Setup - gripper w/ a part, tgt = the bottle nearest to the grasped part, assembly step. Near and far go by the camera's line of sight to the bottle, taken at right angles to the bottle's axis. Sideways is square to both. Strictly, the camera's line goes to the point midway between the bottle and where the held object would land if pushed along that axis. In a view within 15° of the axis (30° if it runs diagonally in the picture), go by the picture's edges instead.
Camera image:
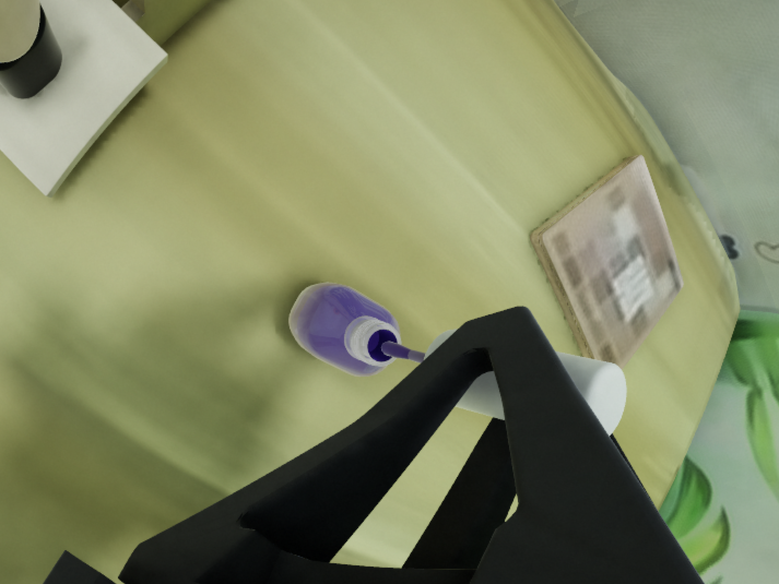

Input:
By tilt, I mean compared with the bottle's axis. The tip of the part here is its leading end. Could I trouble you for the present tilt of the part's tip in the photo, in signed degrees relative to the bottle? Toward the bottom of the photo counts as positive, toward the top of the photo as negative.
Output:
+4°
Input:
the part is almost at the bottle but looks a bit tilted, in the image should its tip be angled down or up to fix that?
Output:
its tip should be angled up.
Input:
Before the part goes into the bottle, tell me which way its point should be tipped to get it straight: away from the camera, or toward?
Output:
Away
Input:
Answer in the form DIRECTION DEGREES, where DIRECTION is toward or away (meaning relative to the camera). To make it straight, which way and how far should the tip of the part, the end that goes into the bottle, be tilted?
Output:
away 7
